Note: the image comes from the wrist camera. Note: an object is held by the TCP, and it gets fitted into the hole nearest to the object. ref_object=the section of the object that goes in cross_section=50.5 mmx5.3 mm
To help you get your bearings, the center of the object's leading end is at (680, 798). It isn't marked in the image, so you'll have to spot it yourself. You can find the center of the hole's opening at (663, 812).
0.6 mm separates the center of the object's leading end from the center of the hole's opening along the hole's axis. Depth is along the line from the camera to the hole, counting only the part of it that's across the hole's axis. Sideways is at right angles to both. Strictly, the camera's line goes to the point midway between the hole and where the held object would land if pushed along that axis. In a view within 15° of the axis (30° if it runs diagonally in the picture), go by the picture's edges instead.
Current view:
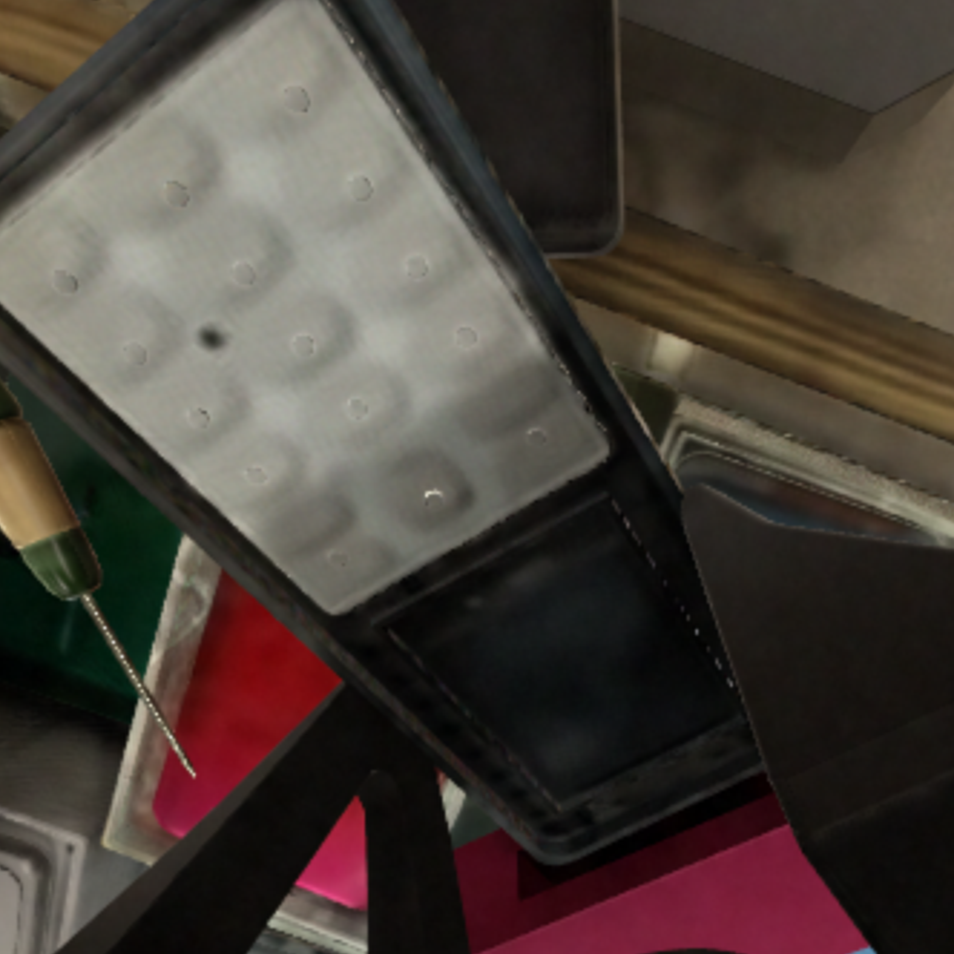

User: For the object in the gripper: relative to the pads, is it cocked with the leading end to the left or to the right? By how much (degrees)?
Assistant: 1° right
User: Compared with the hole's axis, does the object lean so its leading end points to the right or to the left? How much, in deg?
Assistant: 1° right
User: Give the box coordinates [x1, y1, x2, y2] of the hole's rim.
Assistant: [517, 719, 832, 902]
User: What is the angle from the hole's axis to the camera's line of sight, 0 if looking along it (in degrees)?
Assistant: 44
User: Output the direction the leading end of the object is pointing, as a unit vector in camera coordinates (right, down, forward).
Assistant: [0.48, 0.64, 0.60]
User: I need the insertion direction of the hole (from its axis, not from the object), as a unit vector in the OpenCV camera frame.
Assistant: [0.47, 0.65, 0.59]
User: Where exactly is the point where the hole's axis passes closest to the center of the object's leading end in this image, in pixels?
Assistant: (661, 810)
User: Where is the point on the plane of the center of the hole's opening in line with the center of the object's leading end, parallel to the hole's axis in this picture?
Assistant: (682, 800)
